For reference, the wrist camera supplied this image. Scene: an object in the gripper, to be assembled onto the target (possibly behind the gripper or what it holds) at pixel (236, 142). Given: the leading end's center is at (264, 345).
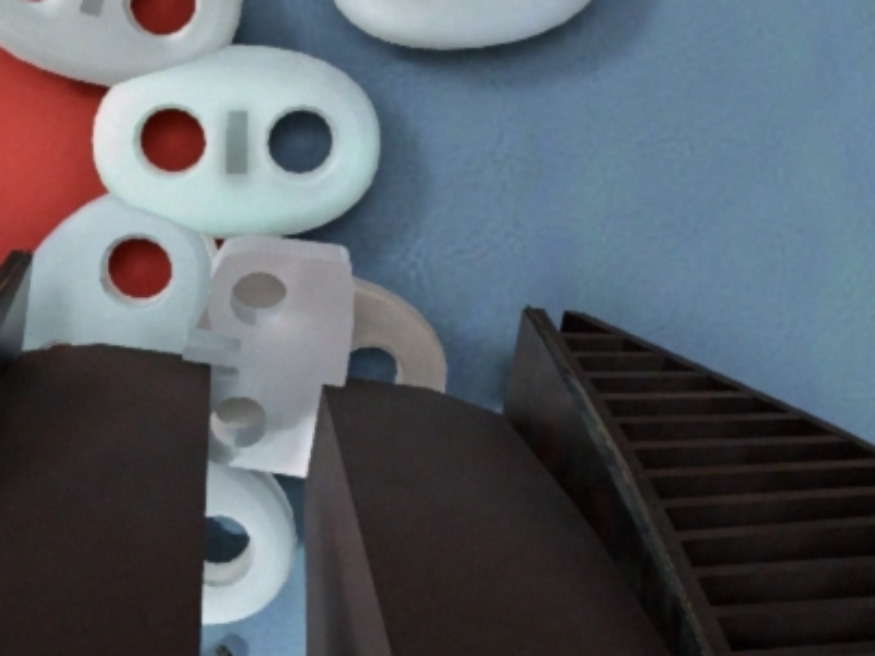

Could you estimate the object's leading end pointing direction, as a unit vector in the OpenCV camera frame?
[0.01, -0.34, 0.94]

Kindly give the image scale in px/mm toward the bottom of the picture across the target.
12.8

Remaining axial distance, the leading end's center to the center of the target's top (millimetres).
Can't tell exactly from nearly end-on: probably 0 to 11 mm. A look from the side would settle it.

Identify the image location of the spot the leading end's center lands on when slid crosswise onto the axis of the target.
(237, 146)

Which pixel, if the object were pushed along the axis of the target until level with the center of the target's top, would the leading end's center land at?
(263, 334)

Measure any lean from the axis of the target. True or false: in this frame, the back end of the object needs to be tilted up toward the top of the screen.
True

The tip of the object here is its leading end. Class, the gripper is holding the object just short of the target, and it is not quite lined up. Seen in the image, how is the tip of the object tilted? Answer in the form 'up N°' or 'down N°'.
up 15°

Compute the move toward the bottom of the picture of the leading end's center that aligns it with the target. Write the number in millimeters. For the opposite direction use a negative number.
-15.2

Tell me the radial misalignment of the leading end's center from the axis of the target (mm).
15.3
